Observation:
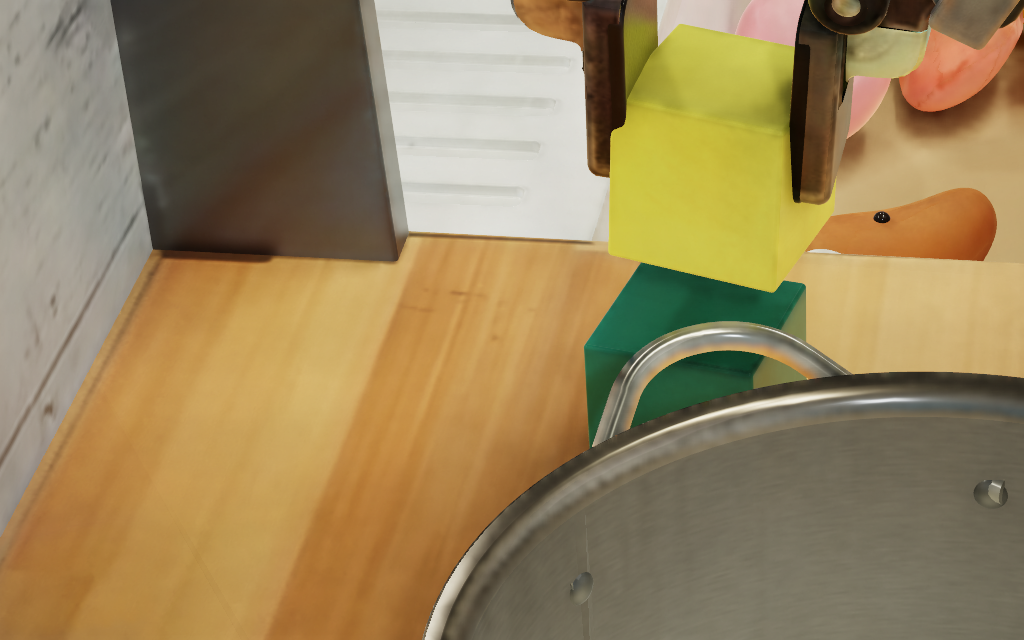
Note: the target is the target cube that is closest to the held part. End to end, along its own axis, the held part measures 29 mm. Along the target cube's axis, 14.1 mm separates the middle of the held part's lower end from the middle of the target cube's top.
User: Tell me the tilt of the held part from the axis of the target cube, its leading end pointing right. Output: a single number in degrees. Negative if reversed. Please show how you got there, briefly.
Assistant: Leading end at [722, 233]
20 mm back along its center line: [726, 126]
If it were straight, that would be at [719, 127]
The difference has a component of 7.3 px right
At about 6.24 px/mm, that's 7.3 / 6.24 = 1.2 mm
Its top leans asin(1.2 / 20) = 3° that way, so its leading end points left
Answer: -3

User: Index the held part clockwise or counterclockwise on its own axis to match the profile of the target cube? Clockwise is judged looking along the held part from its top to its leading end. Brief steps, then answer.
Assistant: Across its leading end, its midline runs from [640, 215] to [805, 252]
Matched to the target cube, that would run from [639, 217] to [806, 251]
So it's rolled about 2° clockwise
Answer: Counterclockwise

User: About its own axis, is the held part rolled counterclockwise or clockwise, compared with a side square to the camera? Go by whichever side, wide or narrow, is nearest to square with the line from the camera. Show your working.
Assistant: Across its leading end, its midline runs from [640, 215] to [805, 252]
Square to the camera, that would run from [634, 230] to [810, 237]
So it's rolled about 20° clockwise
Answer: Clockwise

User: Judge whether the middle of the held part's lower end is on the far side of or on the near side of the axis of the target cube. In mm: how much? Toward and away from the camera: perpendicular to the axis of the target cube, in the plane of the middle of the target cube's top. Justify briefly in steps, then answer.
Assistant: Leading end at [722, 233], target cube at [696, 313]
Gap along the axis ≈ 14.1 mm
Pushed straight on, it lands at [724, 306]
Its miss has a component of 6.4 px to the far side
Scale that way ≈ 3.25 px/mm
Offset = 6.4 / 3.25 = 2.0 mm
Answer: 2.0 mm to the far side

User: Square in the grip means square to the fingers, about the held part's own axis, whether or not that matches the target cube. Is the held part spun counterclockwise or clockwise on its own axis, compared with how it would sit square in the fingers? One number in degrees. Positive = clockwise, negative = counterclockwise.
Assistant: 9

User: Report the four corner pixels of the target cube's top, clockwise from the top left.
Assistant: [643, 255], [808, 281], [752, 375], [580, 345]

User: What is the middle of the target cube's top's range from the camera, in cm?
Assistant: 51.5 cm

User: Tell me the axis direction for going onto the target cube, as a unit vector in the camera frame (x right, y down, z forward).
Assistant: [0.06, 0.84, 0.54]

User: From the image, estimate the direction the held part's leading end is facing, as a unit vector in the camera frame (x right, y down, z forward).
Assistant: [0.00, 0.85, 0.53]

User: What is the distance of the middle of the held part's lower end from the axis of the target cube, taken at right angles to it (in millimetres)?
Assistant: 5.1
